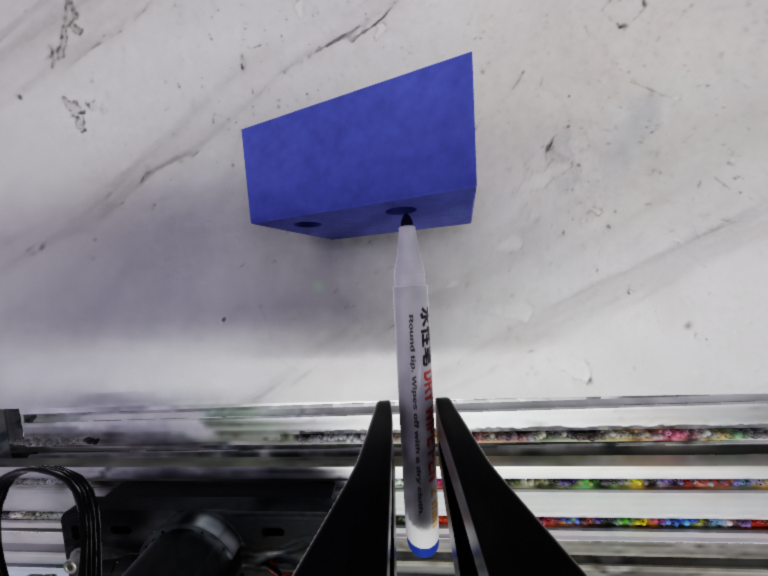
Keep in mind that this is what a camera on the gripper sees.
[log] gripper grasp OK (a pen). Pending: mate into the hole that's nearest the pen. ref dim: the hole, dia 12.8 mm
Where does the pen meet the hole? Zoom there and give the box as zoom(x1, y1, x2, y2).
zoom(330, 150, 500, 320)
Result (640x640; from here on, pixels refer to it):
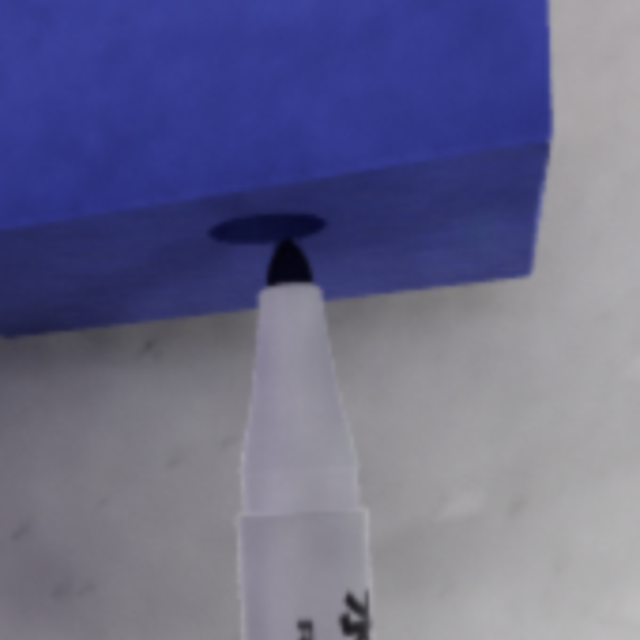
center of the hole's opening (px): (267, 229)
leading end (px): (287, 237)
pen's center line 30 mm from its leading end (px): (302, 541)
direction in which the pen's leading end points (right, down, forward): [-0.06, -1.00, -0.04]
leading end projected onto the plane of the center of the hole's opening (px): (285, 205)
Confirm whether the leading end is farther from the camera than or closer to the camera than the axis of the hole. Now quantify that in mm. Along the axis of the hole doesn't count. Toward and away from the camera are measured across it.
closer, 9 mm
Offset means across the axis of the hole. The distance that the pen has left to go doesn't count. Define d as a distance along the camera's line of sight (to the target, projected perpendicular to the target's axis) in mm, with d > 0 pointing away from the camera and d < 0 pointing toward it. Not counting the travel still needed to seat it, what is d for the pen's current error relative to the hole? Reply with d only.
-9
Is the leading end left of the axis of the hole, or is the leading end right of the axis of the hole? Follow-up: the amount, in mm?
right, 2 mm
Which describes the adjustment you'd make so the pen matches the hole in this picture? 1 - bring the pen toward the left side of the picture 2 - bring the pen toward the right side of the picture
1
